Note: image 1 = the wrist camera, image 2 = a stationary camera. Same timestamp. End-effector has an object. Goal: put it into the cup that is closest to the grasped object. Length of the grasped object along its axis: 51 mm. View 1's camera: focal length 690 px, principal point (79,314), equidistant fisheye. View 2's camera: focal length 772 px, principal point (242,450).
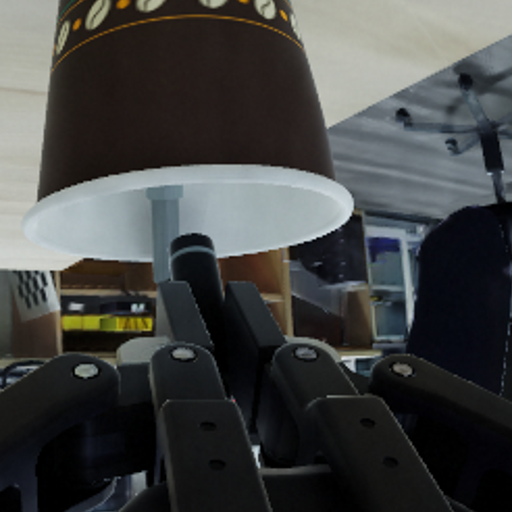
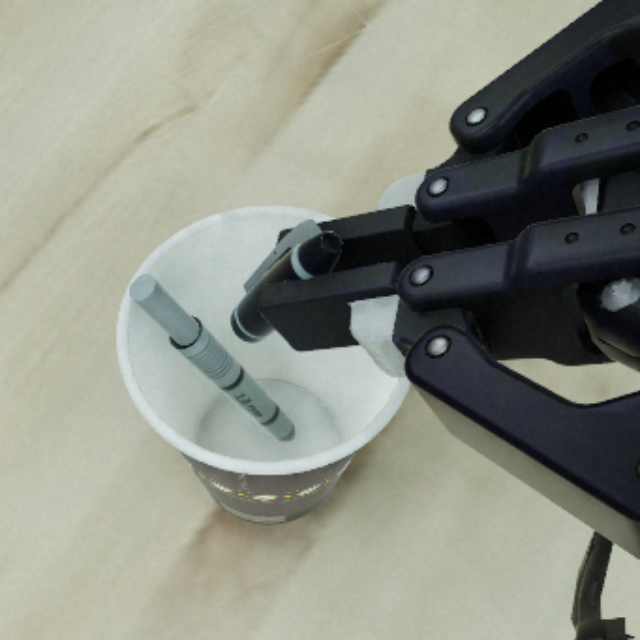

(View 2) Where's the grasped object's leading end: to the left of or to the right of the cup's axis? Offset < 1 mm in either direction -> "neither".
Left
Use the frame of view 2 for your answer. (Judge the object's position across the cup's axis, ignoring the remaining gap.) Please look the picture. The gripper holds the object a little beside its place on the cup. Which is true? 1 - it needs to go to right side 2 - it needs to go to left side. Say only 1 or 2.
1
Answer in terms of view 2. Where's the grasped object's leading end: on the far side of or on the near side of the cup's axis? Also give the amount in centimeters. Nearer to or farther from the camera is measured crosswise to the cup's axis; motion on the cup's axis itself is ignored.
Far side, 0.03 cm
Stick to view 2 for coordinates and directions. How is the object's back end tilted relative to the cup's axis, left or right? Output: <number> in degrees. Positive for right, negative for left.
+23
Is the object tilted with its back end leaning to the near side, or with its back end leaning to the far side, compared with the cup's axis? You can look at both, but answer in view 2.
Near side
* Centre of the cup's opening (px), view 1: (188,229)
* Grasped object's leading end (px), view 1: (190,246)
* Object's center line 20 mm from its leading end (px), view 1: (200,309)
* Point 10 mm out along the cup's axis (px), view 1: (191,266)
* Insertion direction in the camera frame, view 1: [-0.04, -0.99, 0.12]
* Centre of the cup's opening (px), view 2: (265,329)
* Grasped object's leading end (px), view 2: (250,323)
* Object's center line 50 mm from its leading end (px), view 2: (330,243)
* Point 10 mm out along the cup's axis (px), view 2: (265,312)
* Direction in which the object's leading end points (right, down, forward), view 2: [-0.36, 0.22, 0.91]
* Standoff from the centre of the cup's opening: 0.38 cm
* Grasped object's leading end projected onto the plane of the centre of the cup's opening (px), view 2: (250,329)
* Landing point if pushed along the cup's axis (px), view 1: (189,233)
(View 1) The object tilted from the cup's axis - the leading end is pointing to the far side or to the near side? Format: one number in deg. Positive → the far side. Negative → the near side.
+24
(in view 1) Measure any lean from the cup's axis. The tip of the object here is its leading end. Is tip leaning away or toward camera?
away
